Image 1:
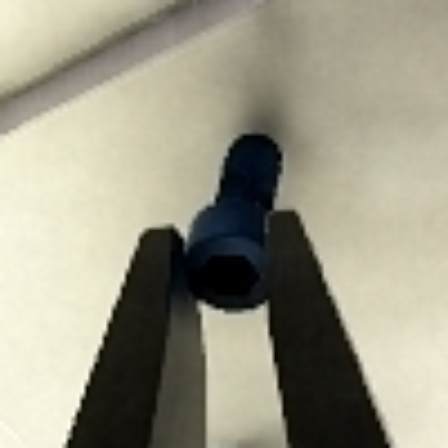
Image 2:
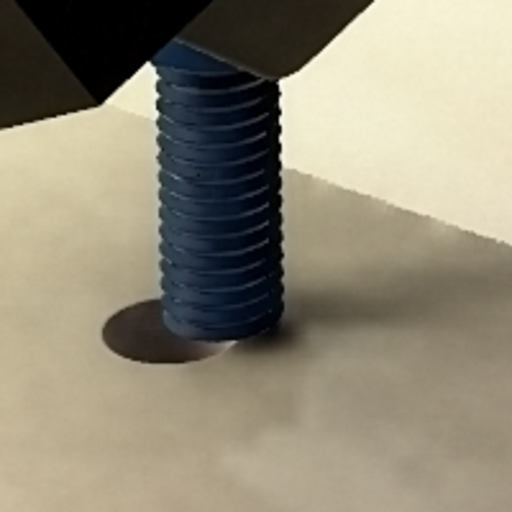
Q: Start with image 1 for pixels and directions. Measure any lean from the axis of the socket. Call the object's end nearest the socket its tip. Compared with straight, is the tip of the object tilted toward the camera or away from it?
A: The tip is tilted 2° away from the camera.

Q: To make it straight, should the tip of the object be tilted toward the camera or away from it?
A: The tip should be tilted 2° toward the camera.

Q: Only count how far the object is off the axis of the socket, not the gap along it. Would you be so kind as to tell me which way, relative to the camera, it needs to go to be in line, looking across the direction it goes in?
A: Away from the camera

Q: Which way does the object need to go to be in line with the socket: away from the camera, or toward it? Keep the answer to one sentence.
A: It needs to go away from the camera.

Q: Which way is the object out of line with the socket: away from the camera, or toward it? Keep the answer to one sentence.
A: It is out of line toward the camera.
